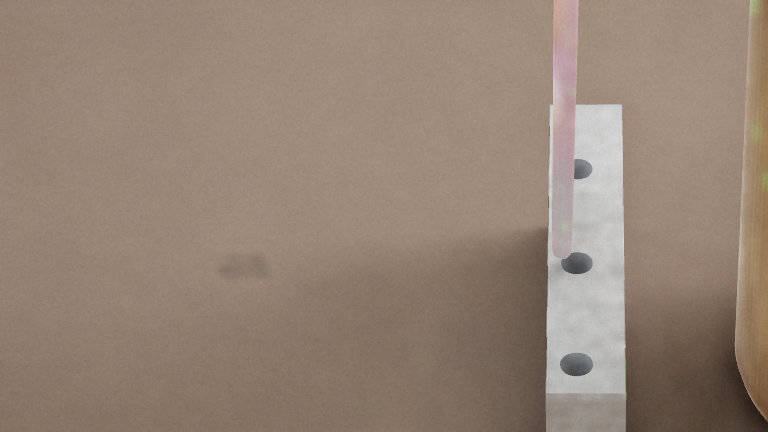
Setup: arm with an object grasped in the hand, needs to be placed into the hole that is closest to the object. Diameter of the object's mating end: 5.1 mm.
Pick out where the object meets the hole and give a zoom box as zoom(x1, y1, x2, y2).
zoom(470, 160, 640, 330)
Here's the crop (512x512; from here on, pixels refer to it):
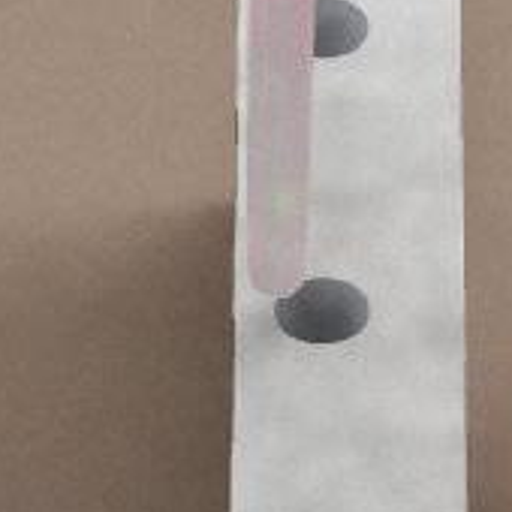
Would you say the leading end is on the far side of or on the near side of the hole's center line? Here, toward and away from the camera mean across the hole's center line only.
Near side
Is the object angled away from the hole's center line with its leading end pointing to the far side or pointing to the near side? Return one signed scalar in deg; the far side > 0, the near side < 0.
-14
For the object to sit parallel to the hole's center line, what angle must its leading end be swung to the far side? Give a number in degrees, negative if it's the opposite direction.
+14
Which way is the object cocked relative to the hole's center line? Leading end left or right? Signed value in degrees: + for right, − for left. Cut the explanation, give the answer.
-1
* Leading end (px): (276, 290)
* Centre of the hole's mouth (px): (321, 310)
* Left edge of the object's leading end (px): (247, 290)
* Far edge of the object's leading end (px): (276, 276)
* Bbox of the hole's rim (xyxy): [273, 277, 370, 344]
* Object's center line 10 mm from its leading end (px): (278, 177)
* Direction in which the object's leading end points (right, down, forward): [0.02, 0.88, 0.48]
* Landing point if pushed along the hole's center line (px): (276, 317)
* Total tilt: 14°
